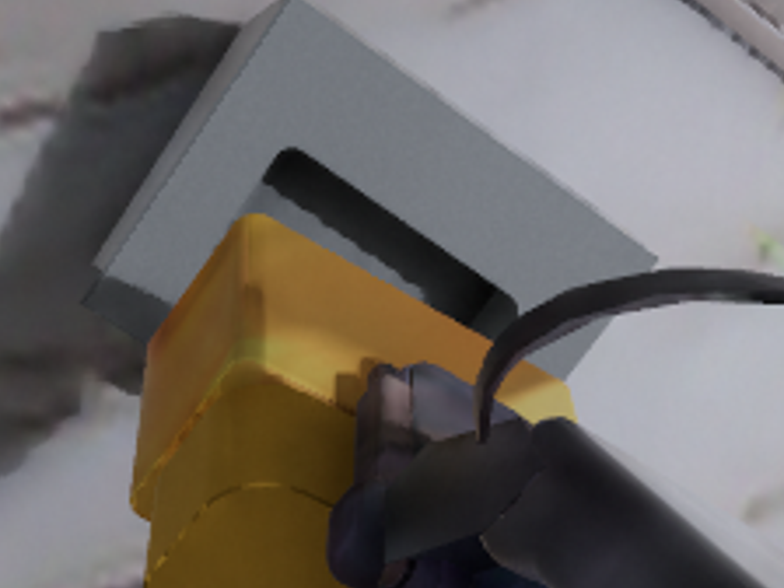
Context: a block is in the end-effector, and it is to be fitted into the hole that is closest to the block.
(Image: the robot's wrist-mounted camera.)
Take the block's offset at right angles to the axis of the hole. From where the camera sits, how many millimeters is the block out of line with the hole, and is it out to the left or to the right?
3 mm, to the left
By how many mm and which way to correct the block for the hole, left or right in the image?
3 mm right
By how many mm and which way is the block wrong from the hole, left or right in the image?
3 mm left
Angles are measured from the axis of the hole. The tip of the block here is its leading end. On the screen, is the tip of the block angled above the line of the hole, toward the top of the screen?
Yes
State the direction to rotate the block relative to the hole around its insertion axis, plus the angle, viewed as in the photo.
clockwise, 2°
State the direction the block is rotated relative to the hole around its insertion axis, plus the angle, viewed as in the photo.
counterclockwise, 2°
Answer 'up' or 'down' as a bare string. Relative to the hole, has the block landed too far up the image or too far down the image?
up
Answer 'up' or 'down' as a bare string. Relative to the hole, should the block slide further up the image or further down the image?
down
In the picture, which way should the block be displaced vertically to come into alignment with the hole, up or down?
Down
